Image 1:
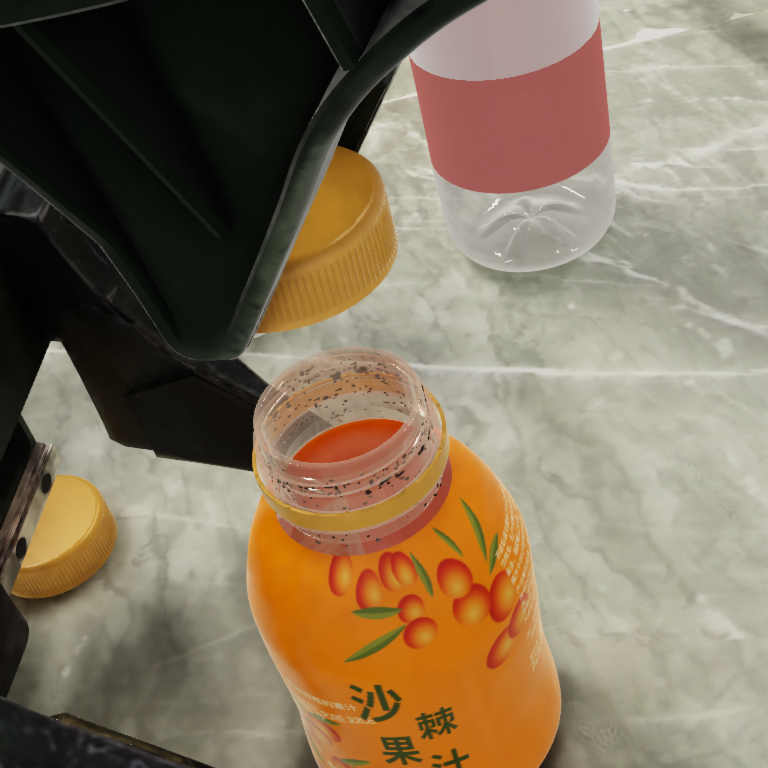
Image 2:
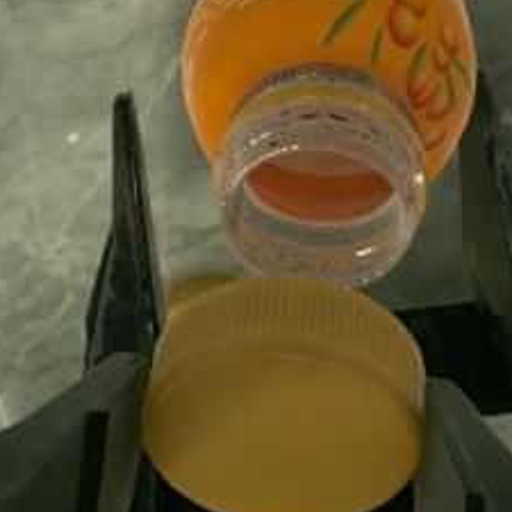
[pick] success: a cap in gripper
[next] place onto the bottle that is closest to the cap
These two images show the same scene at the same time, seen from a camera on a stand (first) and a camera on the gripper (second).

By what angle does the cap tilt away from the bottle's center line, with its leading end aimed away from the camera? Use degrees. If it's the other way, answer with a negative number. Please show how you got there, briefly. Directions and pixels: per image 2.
Leading end at (289, 376)
10 mm back along its center line: (283, 429)
If it were straight, that would be at (284, 430)
The difference has a component of 0.4 px toward the camera
At about 4.61 px/mm, that's 0.4 / 4.61 = 0.1 mm
Its rear end leans asin(0.1 / 10) = 1° that way, so its leading end points away from the camera
Final answer: 1

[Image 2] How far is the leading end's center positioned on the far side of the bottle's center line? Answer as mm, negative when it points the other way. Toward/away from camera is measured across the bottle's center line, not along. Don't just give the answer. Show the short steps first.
Image 2: leading end at (289, 376), bottle at (317, 223)
Image 1: leading end at (289, 260), bottle at (336, 404)
Let g be the gap along the axis, d the offset away from image 2's camera, and s the offset to the right in image 2
s ≈ -2.3 mm
In image 2 it looks 23.1 mm out along the axis: 0.63 g + 0.78 d + 0.01 s = 23.1
In image 1 it looks -0.2 mm across the axis (right is positive): -0.83 d - 0.55 s = -0.2
Solving: g = 34.5 mm, d = 1.8 mm
Final answer: 1.8

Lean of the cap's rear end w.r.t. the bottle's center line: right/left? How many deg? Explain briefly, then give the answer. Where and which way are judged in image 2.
Leading end at (289, 376)
10 mm back along its center line: (283, 429)
If it were straight, that would be at (284, 430)
The difference has a component of 1.0 px left
At about 7.08 px/mm, that's 1.0 / 7.08 = 0.1 mm
Its rear end leans asin(0.1 / 10) = 1° that way, so its leading end points right
Final answer: 1 degree left

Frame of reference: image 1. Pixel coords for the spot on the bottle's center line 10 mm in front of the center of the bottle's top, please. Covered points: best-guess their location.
(324, 367)

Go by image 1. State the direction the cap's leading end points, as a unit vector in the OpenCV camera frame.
[0.19, 0.72, 0.66]

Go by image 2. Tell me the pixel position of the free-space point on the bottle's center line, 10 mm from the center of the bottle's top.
(314, 261)

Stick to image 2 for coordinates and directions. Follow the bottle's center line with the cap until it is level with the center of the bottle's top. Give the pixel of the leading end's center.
(303, 230)

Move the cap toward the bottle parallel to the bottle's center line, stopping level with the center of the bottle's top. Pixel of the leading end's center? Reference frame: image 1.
(332, 395)
